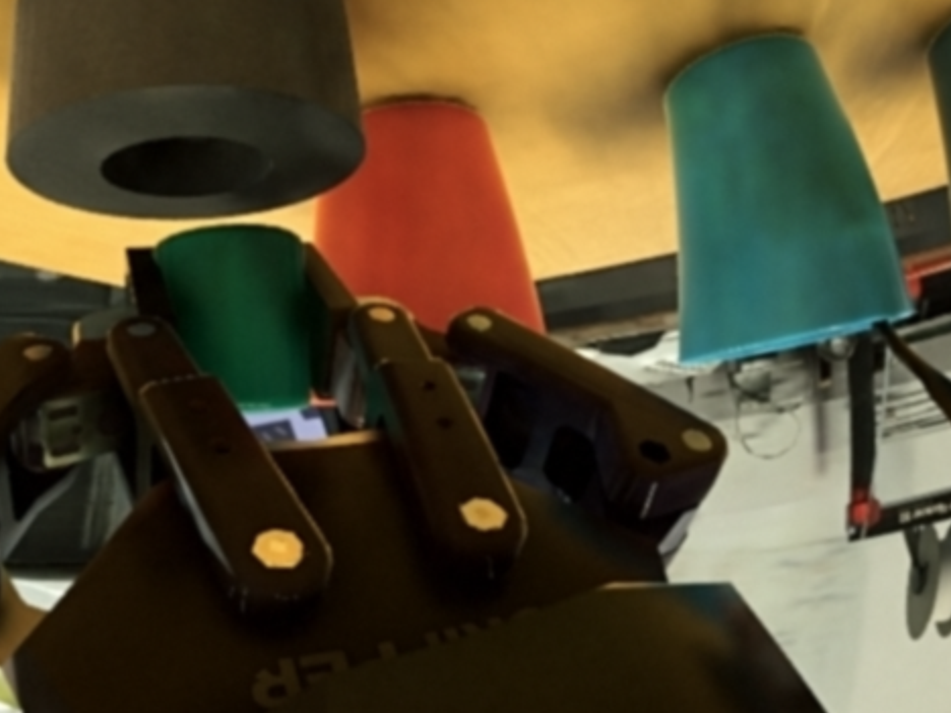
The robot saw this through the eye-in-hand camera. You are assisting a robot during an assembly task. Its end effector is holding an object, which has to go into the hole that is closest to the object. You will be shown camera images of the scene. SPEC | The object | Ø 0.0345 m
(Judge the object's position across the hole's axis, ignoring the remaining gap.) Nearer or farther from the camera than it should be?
farther
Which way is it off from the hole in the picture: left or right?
Right
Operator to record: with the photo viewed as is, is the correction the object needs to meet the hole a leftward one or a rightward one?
Leftward
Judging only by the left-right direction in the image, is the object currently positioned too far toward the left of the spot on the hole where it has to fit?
No
